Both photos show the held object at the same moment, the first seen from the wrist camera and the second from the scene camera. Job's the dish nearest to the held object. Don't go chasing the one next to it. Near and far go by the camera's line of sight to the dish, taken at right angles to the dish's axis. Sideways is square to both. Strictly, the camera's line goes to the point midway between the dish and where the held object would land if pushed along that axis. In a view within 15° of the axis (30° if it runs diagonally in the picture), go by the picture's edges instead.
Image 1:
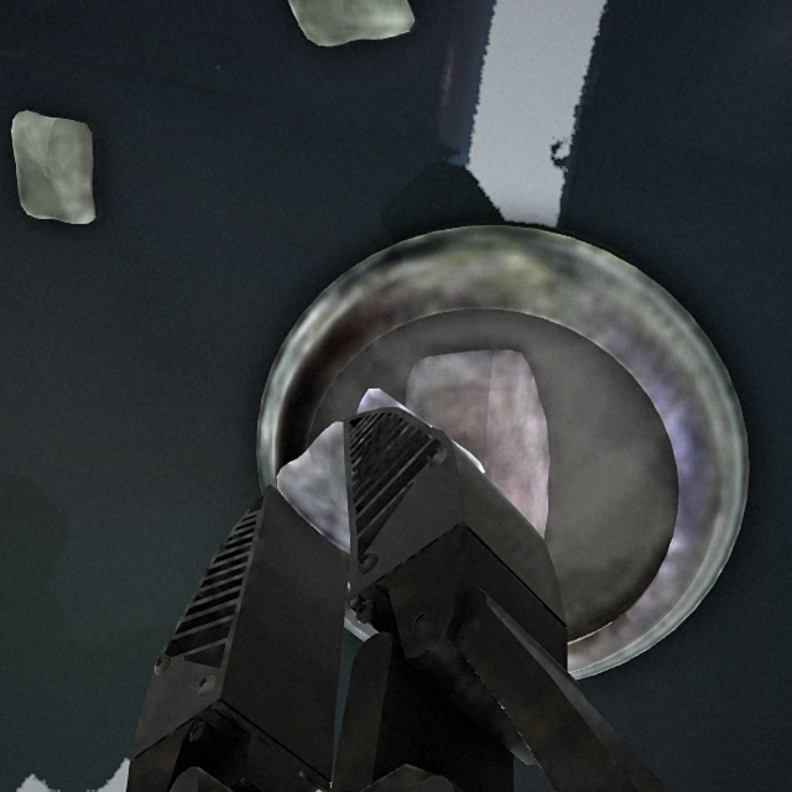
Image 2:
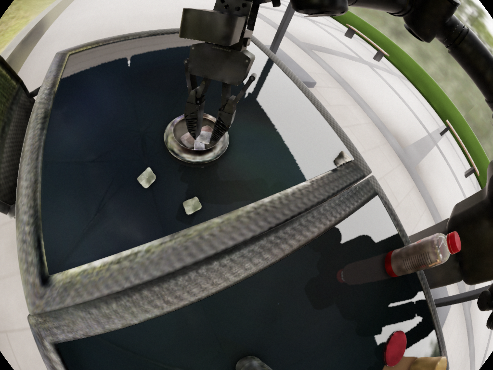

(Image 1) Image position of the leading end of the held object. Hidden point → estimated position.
(349, 493)

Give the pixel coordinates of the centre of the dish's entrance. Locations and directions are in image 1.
(482, 495)

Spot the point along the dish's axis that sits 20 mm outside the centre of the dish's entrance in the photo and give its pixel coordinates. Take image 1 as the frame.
(472, 531)

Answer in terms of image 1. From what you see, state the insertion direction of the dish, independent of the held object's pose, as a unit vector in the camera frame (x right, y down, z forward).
[0.20, -0.27, 0.94]

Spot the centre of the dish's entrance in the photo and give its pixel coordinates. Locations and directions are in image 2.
(197, 130)

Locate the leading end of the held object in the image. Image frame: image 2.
(205, 137)

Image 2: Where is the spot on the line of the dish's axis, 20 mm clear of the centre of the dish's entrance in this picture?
(198, 122)

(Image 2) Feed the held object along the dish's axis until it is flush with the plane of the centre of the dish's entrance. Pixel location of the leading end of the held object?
(204, 142)

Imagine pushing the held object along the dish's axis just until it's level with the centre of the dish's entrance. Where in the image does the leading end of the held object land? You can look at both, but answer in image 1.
(361, 476)

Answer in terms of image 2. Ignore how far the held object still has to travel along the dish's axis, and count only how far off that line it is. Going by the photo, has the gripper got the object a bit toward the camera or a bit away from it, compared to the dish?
A bit toward the camera, 25.0 mm.

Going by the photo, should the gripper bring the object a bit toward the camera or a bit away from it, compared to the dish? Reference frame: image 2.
A bit away from the camera, 25.0 mm.

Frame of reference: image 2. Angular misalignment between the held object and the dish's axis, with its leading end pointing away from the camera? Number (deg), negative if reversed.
-8

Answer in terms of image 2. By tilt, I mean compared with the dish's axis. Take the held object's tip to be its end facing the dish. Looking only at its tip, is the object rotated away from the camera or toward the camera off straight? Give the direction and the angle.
Toward the camera, 8°

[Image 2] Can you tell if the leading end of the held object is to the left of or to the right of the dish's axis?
right

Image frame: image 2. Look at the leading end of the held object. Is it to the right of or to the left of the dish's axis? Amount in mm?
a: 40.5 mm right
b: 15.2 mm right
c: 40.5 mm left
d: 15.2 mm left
b

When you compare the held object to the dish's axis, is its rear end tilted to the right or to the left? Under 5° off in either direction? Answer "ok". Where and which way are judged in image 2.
ok
